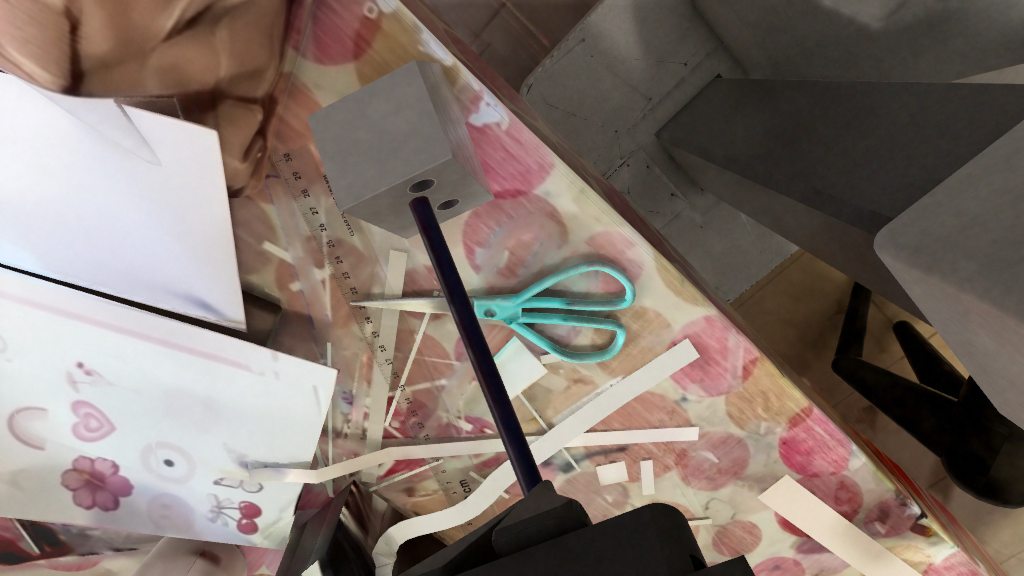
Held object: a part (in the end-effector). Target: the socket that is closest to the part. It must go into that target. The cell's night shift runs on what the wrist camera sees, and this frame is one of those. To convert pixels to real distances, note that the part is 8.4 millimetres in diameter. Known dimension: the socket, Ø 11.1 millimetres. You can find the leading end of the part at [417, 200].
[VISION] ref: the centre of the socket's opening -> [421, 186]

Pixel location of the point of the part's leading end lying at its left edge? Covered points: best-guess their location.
[407, 204]
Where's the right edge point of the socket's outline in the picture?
[435, 181]
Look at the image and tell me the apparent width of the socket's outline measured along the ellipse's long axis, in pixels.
28 px
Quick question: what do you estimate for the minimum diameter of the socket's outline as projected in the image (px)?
11 px
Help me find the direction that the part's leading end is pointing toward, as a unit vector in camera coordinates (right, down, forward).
[-0.38, -0.90, 0.18]
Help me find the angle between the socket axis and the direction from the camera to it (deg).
67°
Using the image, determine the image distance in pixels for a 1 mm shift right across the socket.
2.5
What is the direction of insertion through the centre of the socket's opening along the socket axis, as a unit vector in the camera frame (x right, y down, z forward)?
[-0.36, -0.92, 0.16]
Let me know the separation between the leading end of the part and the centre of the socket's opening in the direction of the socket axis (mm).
5.8 mm
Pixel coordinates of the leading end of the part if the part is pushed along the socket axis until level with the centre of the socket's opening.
[412, 187]
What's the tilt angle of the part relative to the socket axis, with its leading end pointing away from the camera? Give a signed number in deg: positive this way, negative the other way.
1
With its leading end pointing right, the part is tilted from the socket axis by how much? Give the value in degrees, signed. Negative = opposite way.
-1
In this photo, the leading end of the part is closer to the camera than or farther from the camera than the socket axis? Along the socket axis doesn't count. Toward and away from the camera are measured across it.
closer
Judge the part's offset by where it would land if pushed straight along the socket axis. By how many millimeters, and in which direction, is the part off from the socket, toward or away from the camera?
1.8 mm toward the camera
